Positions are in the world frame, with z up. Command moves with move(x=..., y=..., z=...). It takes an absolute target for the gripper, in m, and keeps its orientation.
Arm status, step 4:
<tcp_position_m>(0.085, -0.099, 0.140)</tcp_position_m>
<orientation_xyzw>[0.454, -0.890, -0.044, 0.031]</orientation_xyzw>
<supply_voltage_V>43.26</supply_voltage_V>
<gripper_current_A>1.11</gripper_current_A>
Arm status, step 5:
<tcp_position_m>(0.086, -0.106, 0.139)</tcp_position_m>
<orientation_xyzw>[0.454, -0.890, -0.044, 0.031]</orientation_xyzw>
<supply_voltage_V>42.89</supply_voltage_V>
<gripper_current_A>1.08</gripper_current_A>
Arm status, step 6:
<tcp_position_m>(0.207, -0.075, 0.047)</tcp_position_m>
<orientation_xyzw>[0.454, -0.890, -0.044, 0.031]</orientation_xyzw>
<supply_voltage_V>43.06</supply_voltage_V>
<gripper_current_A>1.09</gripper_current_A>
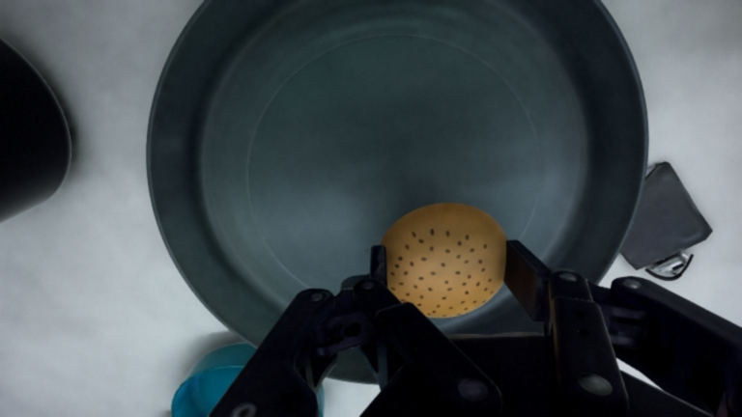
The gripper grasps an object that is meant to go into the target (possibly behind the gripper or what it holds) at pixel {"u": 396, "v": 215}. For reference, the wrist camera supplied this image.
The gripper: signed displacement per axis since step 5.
(0.121, 0.031, -0.092)
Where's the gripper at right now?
(0.207, -0.075, 0.047)
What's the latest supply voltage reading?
43.06 V
